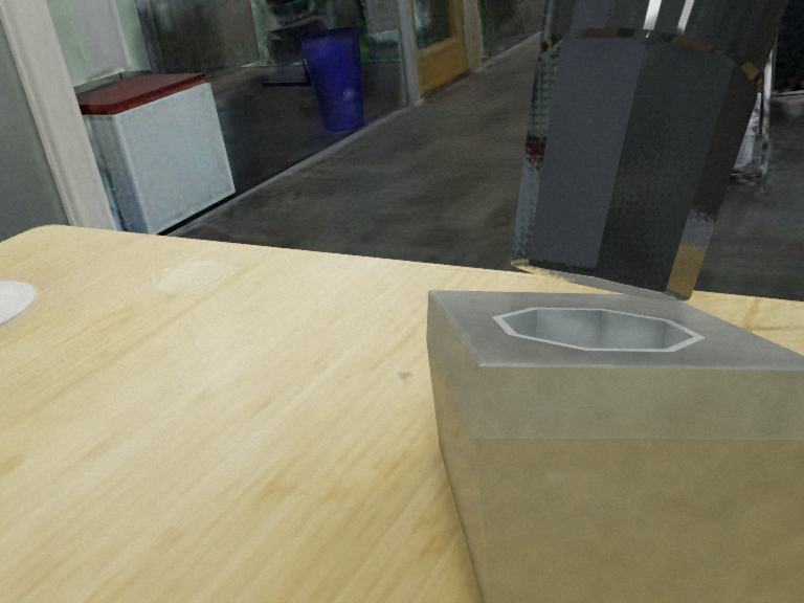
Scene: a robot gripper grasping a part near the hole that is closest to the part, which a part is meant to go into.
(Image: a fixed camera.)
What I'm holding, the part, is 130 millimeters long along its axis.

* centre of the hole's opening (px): (594, 327)
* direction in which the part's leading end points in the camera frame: [-0.22, 0.98, 0.01]

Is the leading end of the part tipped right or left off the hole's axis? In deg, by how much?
8 degrees left

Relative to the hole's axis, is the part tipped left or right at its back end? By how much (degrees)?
8 degrees right
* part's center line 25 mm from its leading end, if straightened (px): (603, 200)
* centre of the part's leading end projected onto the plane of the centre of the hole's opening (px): (593, 326)
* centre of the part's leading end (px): (596, 283)
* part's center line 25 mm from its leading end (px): (614, 202)

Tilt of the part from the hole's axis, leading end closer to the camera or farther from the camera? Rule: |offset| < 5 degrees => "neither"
closer
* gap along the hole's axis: 13.3 mm
